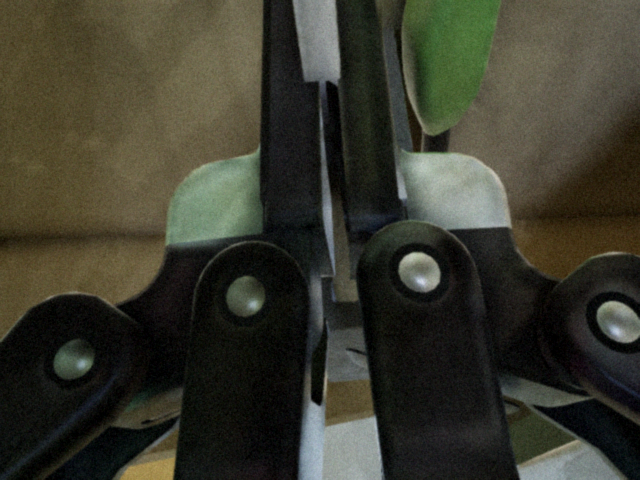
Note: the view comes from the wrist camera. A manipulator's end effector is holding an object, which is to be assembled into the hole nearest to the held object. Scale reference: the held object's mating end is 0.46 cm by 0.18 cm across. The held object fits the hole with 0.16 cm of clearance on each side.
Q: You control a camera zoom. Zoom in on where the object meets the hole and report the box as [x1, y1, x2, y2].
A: [260, 180, 440, 360]
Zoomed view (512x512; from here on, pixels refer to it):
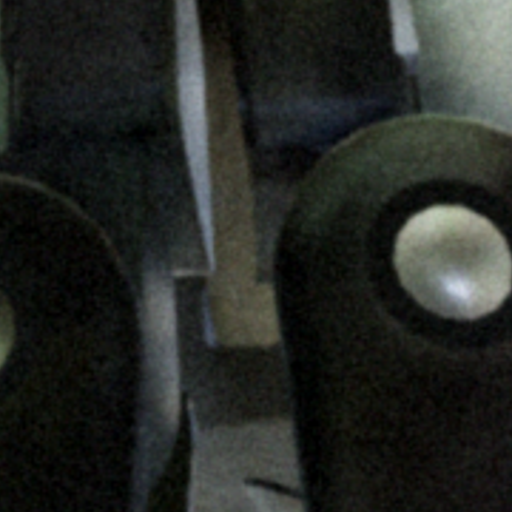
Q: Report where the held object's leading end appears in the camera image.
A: x=248, y=338
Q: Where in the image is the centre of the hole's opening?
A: x=256, y=309
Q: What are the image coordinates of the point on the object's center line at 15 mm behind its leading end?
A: x=235, y=219
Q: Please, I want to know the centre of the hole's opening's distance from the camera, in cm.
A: 12.1 cm
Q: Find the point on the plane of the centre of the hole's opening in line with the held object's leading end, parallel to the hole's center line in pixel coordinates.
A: x=251, y=354
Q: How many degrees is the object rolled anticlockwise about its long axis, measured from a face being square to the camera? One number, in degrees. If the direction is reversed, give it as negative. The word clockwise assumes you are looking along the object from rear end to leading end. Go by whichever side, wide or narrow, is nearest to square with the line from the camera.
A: -6
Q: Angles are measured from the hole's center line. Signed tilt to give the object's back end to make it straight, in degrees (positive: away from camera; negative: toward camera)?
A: -7°
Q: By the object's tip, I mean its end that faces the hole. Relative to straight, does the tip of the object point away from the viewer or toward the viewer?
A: toward
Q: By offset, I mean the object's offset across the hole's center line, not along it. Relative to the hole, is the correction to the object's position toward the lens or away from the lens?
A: Away from the lens
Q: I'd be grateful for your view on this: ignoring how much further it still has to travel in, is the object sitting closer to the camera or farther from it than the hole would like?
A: closer
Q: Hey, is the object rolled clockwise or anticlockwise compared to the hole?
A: Clockwise
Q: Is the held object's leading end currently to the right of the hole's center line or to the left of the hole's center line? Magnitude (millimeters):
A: 1.0 mm left
